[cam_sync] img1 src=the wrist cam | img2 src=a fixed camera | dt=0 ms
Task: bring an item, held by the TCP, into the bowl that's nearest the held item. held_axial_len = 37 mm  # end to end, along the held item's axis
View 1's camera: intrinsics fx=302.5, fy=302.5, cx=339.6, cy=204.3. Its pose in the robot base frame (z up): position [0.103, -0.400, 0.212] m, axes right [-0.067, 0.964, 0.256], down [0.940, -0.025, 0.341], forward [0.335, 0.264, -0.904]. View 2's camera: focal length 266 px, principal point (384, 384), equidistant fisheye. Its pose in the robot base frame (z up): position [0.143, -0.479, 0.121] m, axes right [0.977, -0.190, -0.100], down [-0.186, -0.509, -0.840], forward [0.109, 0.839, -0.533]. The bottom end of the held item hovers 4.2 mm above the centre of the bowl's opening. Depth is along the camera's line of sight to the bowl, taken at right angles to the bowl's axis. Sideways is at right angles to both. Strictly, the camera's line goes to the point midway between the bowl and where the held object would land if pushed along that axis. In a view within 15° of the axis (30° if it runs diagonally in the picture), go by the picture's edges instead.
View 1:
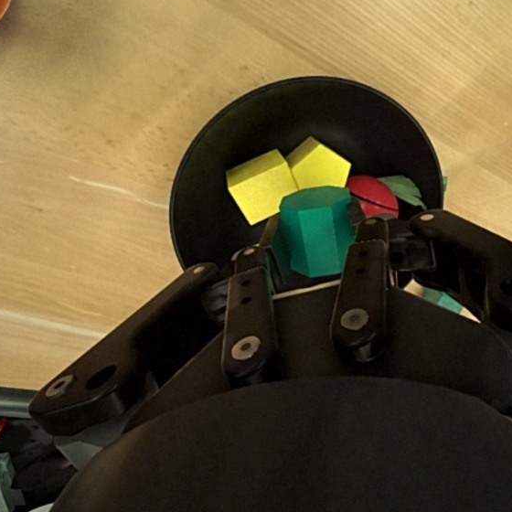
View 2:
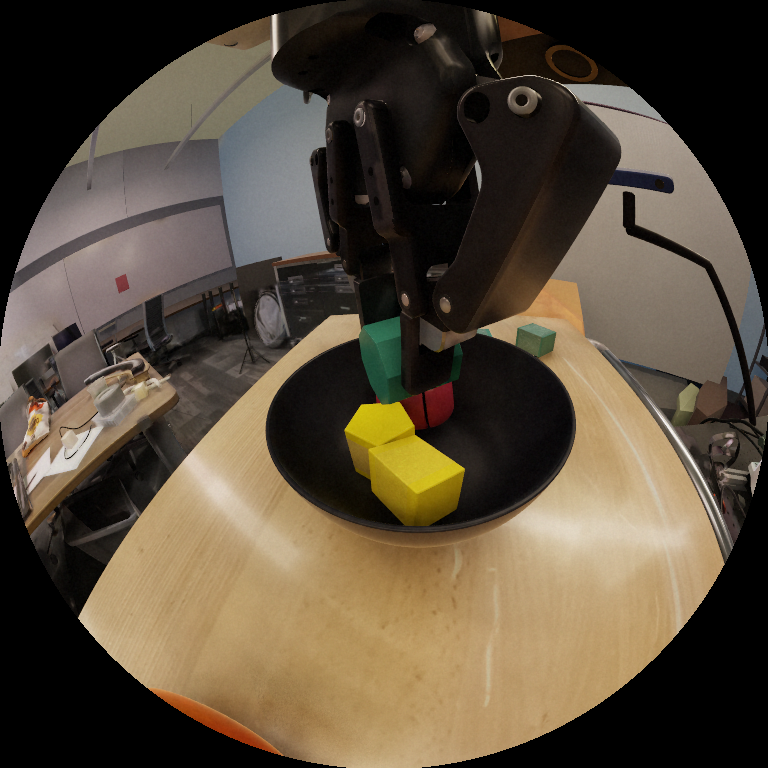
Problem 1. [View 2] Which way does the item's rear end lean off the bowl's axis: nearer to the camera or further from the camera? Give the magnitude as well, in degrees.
Nearer, 11°

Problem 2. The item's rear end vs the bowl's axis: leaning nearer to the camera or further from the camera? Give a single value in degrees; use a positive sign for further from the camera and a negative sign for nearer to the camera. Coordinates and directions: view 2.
-11

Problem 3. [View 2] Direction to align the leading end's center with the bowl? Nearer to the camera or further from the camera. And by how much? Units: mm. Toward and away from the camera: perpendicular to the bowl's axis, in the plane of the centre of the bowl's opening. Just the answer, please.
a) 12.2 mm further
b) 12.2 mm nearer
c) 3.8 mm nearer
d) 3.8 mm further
d

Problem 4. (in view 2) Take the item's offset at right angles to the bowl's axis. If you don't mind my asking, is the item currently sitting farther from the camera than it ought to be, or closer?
closer

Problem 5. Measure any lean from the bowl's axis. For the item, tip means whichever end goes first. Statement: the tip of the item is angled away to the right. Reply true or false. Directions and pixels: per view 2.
false

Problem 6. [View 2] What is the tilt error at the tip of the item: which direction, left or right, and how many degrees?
Left, 3°

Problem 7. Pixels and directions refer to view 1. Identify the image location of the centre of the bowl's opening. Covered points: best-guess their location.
(321, 223)

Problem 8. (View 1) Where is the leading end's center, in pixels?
(320, 215)

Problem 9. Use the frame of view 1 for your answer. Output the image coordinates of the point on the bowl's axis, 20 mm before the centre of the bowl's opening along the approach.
(328, 237)

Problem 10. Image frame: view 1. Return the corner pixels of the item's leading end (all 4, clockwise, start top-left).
(299, 188), (331, 184), (339, 241), (309, 245)

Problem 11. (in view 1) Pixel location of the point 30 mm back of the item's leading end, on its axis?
(320, 237)

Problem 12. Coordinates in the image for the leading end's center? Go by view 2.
(408, 383)

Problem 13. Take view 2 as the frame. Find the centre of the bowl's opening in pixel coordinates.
(419, 386)

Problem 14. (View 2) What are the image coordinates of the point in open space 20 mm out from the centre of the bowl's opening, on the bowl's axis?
(418, 353)

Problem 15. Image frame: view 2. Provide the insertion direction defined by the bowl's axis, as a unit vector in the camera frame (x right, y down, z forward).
[0.10, 0.84, 0.53]

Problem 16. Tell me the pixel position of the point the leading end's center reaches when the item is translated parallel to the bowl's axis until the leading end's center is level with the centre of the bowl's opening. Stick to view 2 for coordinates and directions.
(408, 390)

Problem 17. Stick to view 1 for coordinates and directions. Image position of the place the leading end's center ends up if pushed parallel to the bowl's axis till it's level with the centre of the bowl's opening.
(318, 213)
